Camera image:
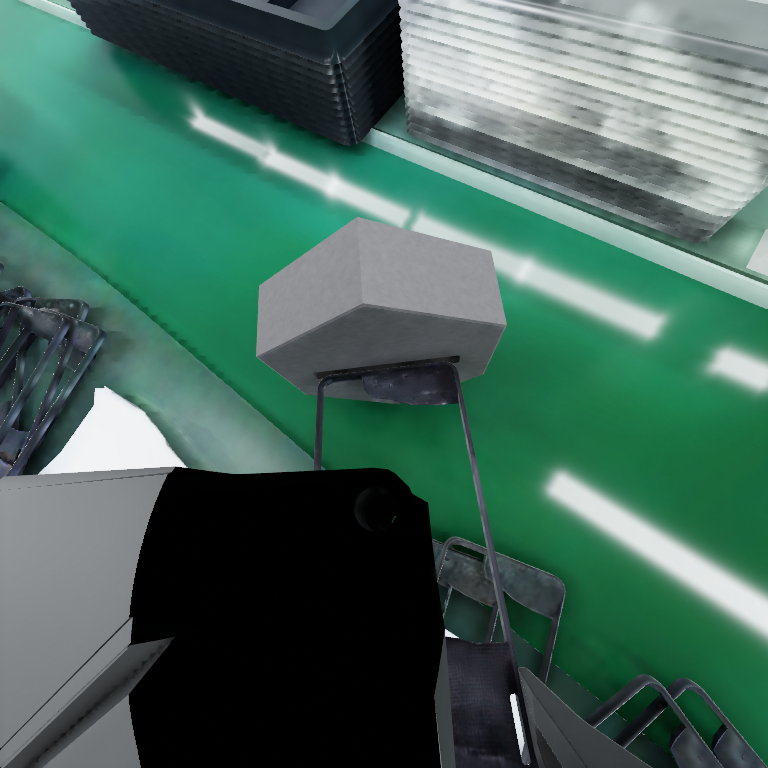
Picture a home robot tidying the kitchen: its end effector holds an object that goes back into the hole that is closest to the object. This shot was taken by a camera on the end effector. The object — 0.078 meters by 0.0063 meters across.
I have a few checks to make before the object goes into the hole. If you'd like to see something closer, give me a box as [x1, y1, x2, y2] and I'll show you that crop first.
[240, 290, 500, 550]
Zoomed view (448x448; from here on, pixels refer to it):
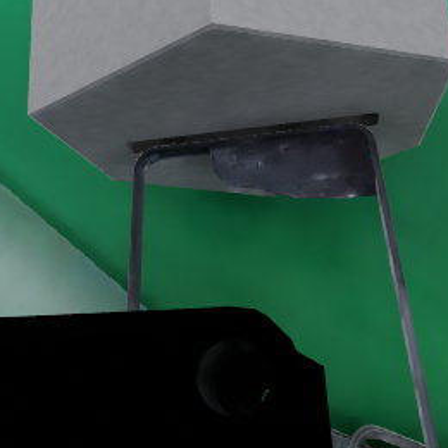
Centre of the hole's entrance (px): (251, 133)
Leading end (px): (252, 138)
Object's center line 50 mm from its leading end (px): (262, 285)
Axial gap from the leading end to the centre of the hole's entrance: 1.6 mm
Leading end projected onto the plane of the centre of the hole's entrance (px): (251, 134)
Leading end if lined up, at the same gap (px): (251, 138)
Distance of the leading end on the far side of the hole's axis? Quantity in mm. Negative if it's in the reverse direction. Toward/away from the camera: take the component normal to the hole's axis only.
+0.3
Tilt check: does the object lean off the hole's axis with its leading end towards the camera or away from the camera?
Away
